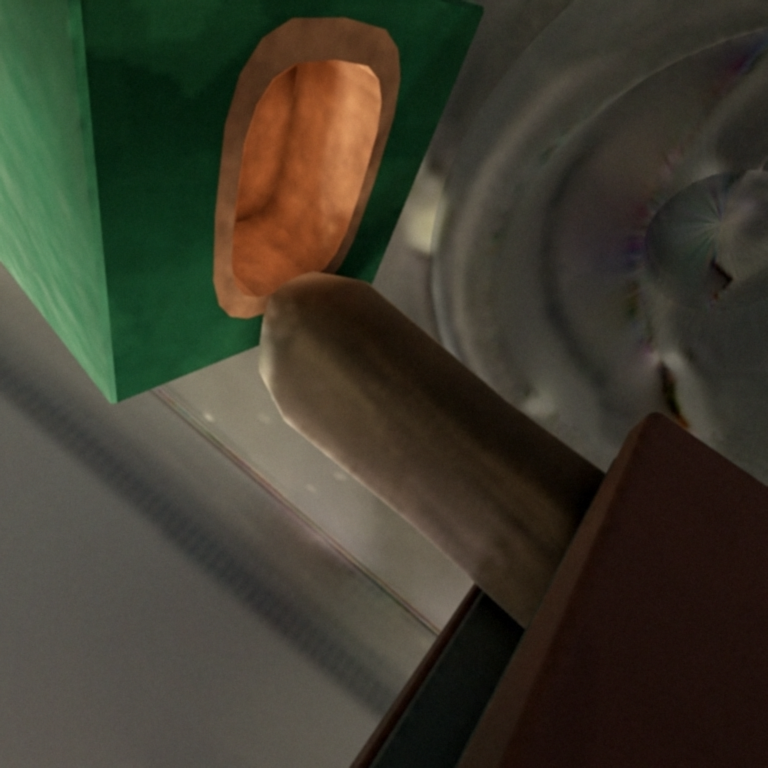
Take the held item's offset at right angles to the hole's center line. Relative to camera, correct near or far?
Near

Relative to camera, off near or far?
Far

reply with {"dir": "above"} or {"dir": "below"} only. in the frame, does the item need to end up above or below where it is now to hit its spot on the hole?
{"dir": "above"}

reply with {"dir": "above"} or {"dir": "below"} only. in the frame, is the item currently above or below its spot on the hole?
{"dir": "below"}

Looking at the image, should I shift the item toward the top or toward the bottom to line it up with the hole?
Shift it toward the top of the image.

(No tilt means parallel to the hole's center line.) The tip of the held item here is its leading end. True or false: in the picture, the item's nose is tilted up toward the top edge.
False

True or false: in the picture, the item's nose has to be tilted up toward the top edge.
True

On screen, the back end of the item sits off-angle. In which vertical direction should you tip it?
Down
